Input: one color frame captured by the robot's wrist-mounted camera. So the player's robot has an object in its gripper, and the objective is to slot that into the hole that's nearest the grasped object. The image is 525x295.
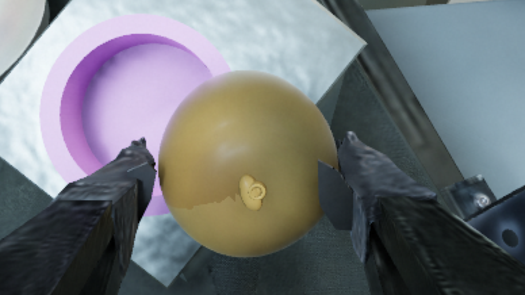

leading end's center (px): (249, 152)
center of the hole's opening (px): (143, 115)
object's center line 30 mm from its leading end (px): (252, 189)
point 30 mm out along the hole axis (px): (118, 113)
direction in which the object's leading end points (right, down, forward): [-0.07, -0.19, 0.98]
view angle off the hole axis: 11°
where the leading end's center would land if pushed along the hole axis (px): (248, 149)
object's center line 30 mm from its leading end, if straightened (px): (251, 162)
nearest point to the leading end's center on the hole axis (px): (132, 114)
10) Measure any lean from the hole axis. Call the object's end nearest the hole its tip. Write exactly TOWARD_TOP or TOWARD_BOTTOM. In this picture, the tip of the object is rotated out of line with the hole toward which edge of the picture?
TOWARD_TOP
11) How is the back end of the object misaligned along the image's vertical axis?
Tilted down
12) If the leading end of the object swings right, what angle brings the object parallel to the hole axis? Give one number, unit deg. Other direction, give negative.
0
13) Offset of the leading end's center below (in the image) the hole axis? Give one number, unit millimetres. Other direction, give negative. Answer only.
+11
